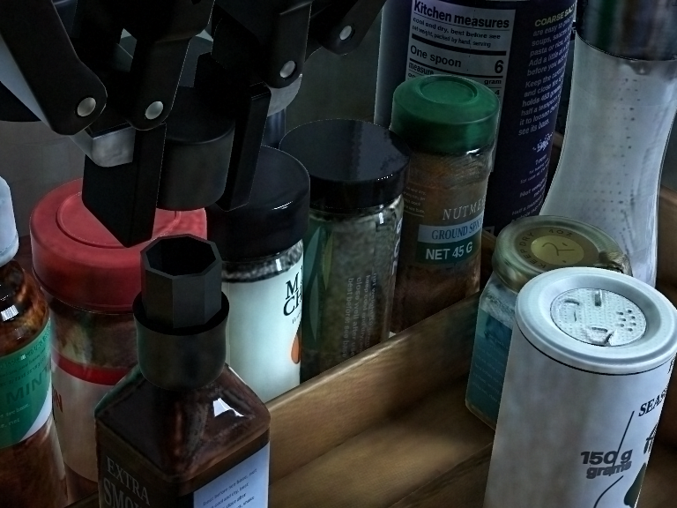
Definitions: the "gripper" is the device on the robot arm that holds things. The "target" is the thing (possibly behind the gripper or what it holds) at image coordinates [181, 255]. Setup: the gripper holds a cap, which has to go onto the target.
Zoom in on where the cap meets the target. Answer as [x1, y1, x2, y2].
[20, 10, 300, 290]
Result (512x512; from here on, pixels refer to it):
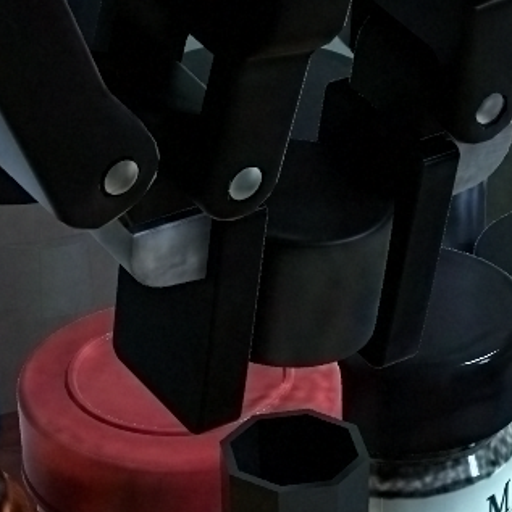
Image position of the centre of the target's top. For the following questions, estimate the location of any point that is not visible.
(294, 448)
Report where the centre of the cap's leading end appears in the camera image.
(282, 311)
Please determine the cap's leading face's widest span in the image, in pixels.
190 px
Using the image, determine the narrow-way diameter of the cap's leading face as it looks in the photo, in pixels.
107 px
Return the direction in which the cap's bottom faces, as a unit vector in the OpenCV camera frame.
[-0.16, 0.78, 0.60]
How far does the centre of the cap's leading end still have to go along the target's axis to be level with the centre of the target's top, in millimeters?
22.1 mm
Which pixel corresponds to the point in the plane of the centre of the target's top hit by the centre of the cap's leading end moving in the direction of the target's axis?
(284, 444)
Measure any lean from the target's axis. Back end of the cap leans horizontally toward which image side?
Right
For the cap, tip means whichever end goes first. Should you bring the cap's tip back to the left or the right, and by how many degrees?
The right, 5°
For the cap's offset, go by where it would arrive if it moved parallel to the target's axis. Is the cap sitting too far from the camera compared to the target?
Yes
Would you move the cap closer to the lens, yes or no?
Yes
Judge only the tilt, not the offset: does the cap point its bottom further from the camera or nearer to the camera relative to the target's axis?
further
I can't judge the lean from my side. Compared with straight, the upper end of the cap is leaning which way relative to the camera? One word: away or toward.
toward
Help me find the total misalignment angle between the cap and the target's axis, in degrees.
7 deg
